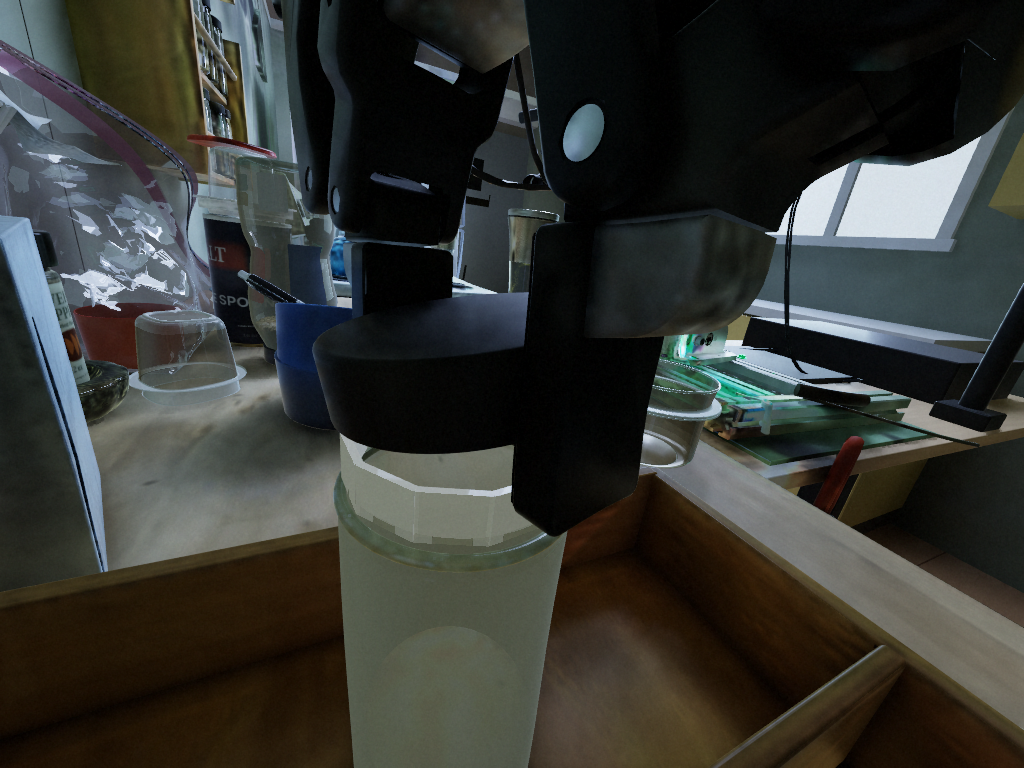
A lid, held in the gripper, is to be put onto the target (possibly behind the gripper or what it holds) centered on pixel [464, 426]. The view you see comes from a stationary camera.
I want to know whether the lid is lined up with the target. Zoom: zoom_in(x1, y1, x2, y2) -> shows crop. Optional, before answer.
zoom_in(180, 270, 590, 680)
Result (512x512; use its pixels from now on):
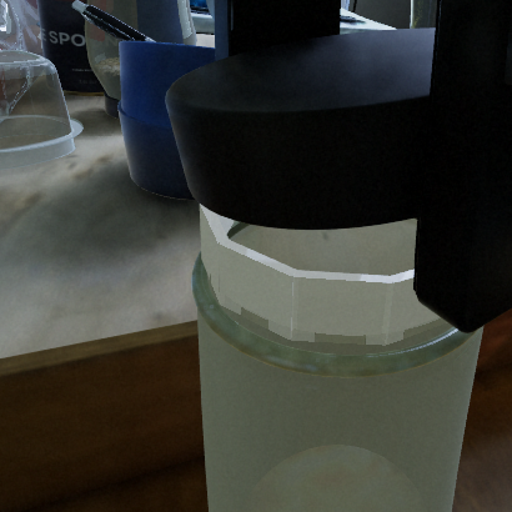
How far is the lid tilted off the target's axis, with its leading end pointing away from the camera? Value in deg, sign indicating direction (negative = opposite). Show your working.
If it were straight, the lid would be seen about 70° from end-on
It's seen about 68° from end-on
Its back end leans 70 - 68 = 2° nearer to the camera, so its leading end points further from the camera
Answer: 2
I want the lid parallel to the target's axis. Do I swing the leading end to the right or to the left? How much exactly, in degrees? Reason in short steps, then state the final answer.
Leading end at (365, 142)
10 mm back along its center line: (357, 79)
If it were straight, that would be at (371, 78)
The difference has a component of 14.1 px to the left
At about 6.92 px/mm, that's 14.1 / 6.92 = 2.0 mm
Its back end leans asin(2.0 / 10) = 12° that way, so its leading end points to the right
Answer: 12° left
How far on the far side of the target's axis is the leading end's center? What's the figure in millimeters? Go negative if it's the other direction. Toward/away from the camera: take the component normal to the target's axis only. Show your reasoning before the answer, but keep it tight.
Leading end at (365, 142), target at (355, 195)
Gap along the axis ≈ 8.9 mm
Pushed straight on, it lands at (361, 195)
Its miss has a component of 0.8 px further from the camera
Scale that way ≈ 2.81 px/mm
Offset = 0.8 / 2.81 = 0.3 mm
Answer: 0.3
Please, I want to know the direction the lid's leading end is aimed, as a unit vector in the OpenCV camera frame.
[0.08, 0.92, 0.38]
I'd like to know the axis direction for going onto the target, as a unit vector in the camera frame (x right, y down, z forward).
[-0.12, 0.94, 0.33]
